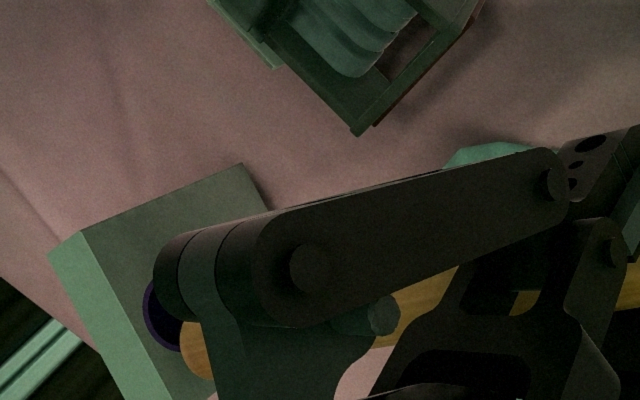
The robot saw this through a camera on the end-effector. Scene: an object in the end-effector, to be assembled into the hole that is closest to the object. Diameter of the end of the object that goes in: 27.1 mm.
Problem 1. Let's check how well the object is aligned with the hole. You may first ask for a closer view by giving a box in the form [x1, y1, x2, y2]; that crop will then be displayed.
[70, 170, 300, 400]
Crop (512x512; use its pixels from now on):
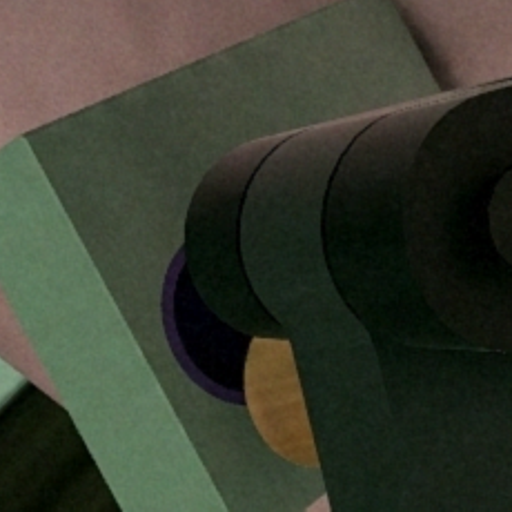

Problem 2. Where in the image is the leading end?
[305, 383]

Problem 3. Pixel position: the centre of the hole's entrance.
[246, 311]

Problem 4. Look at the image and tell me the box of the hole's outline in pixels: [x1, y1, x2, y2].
[173, 232, 314, 392]

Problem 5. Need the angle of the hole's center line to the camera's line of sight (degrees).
34.0°

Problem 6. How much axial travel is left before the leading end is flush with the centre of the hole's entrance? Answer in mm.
15 mm

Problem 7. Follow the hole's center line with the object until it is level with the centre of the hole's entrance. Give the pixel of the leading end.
[257, 400]

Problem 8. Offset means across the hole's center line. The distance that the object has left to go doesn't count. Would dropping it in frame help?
No

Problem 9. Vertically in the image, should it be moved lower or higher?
Higher

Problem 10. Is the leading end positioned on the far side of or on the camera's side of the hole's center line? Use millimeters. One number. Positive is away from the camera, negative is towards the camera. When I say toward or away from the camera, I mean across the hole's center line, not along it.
-4

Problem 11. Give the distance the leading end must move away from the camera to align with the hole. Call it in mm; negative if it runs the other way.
4

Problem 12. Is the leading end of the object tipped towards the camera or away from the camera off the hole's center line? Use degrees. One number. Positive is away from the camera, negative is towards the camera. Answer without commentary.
-4.4

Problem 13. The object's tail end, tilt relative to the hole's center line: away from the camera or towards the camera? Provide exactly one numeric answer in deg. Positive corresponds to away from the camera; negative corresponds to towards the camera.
4.4
